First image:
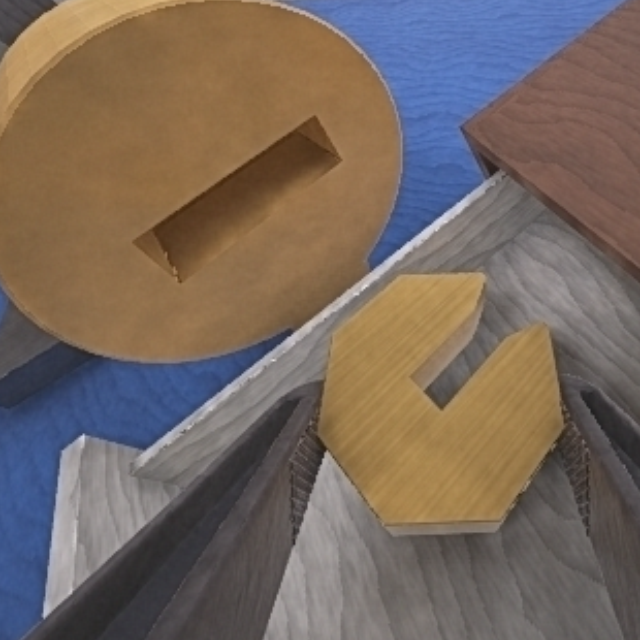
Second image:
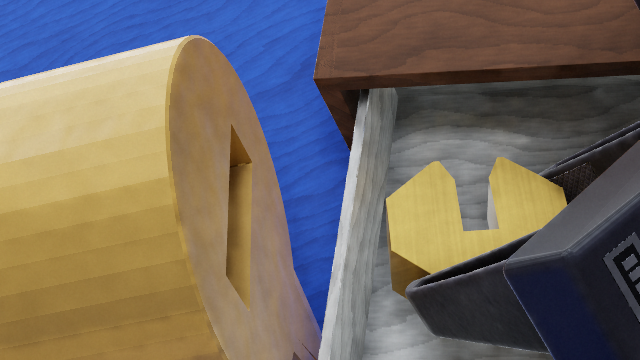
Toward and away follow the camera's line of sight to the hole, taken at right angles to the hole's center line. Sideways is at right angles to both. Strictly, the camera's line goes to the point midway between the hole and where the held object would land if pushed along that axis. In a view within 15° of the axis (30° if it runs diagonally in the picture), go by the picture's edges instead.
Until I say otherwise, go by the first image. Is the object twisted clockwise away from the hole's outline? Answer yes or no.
Yes

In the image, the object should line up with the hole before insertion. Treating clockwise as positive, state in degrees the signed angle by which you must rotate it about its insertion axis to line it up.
-8.0°

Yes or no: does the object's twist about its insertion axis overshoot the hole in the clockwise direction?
Yes

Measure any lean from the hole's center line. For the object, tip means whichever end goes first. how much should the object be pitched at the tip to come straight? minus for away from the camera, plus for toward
-14.2°

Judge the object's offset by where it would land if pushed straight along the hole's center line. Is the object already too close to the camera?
No

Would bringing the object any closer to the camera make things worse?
No
